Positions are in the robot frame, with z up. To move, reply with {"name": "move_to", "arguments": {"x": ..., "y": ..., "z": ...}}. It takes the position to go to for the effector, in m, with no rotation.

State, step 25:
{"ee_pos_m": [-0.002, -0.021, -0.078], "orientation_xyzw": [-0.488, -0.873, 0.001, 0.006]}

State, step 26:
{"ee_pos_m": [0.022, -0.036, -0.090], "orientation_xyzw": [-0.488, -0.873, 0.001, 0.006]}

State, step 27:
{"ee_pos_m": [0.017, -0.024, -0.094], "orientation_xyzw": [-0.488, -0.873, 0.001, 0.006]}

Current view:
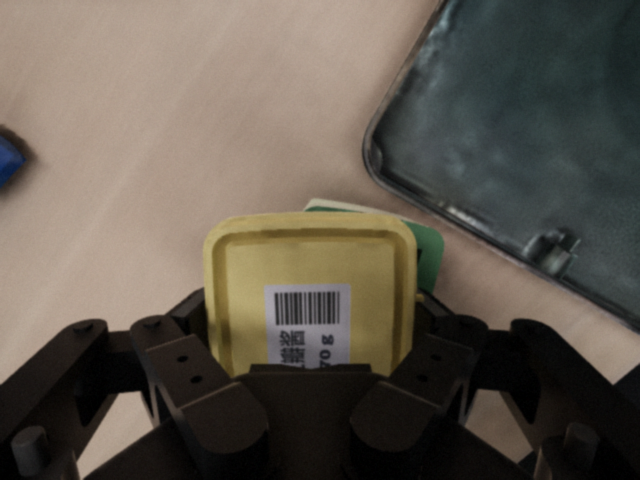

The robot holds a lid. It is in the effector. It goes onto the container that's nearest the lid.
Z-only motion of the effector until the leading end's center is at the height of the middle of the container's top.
{"name": "move_to", "arguments": {"x": 0.017, "y": -0.024, "z": -0.127}}
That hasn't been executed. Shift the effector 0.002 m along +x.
{"name": "move_to", "arguments": {"x": 0.019, "y": -0.024, "z": -0.094}}
